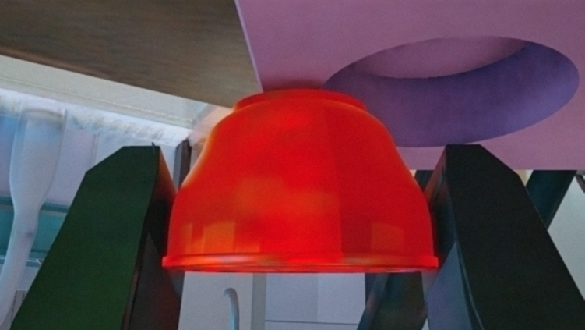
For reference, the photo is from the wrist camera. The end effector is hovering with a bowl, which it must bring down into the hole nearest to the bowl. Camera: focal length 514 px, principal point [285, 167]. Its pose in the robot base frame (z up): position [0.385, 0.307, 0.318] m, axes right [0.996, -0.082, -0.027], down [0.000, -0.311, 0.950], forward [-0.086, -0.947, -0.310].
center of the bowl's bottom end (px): [298, 113]
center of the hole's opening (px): [438, 104]
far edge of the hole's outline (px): [426, 147]
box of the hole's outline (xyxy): [315, 36, 578, 147]
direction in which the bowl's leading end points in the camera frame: [0.00, -0.98, 0.22]
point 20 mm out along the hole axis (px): [446, 212]
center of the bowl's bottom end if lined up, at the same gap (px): [439, 111]
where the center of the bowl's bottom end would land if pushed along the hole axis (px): [299, 106]
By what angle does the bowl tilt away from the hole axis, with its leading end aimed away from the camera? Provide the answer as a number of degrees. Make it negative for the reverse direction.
-5.7
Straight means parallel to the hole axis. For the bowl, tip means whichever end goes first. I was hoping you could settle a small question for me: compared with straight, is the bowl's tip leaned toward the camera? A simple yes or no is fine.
Yes
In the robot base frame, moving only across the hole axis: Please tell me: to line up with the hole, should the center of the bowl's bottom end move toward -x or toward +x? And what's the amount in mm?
+x, 25 mm
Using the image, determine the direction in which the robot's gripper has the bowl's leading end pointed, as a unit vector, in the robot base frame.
[-0.02, 0.10, -1.00]
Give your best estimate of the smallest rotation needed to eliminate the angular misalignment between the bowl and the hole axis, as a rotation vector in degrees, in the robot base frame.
[-6, -1, 0]
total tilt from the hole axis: 5.7°
